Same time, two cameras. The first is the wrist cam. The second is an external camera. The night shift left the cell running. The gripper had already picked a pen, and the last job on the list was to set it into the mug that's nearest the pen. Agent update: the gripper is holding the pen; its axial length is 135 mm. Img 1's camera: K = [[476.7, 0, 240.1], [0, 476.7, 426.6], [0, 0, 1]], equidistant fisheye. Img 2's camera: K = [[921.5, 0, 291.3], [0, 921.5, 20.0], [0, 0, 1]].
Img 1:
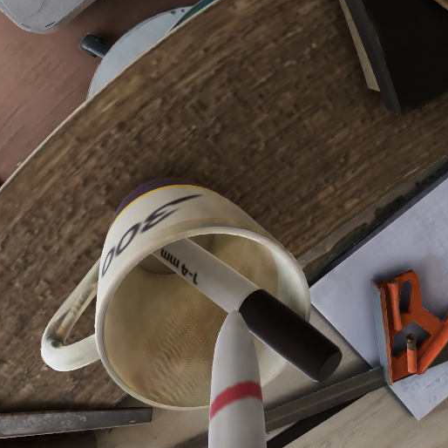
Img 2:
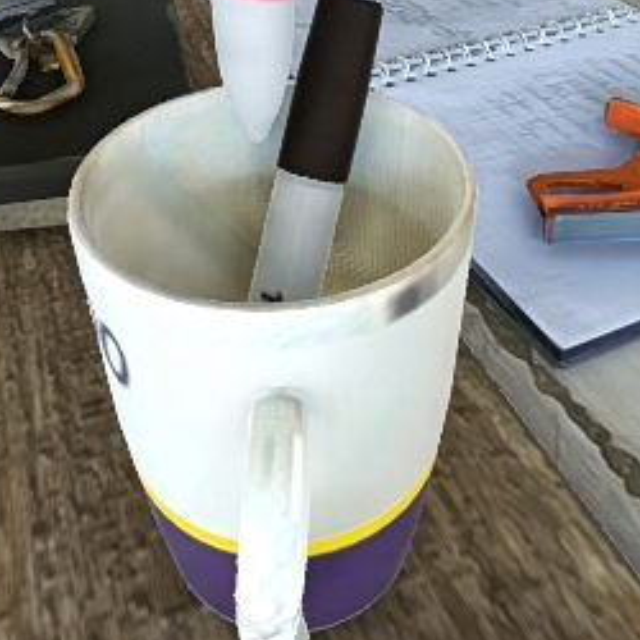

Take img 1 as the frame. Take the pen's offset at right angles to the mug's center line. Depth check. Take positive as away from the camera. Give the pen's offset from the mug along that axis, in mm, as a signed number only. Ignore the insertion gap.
-2.9
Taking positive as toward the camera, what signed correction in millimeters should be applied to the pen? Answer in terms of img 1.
-2.9 mm
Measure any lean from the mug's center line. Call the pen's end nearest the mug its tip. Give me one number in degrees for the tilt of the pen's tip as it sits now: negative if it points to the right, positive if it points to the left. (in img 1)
-17°
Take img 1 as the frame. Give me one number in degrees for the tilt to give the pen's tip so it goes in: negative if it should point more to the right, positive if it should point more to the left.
+17°
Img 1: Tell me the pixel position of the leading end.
[234, 311]
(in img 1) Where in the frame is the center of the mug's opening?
[206, 328]
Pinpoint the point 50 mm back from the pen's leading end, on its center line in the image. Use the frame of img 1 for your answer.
[236, 415]
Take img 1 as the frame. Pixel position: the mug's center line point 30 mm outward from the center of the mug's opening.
[227, 377]
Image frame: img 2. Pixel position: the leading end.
[256, 141]
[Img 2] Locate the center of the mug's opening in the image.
[271, 176]
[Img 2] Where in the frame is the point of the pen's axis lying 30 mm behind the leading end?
[254, 39]
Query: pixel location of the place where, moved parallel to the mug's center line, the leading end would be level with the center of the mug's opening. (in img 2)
[257, 147]
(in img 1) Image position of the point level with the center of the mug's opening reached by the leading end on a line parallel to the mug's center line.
[233, 309]
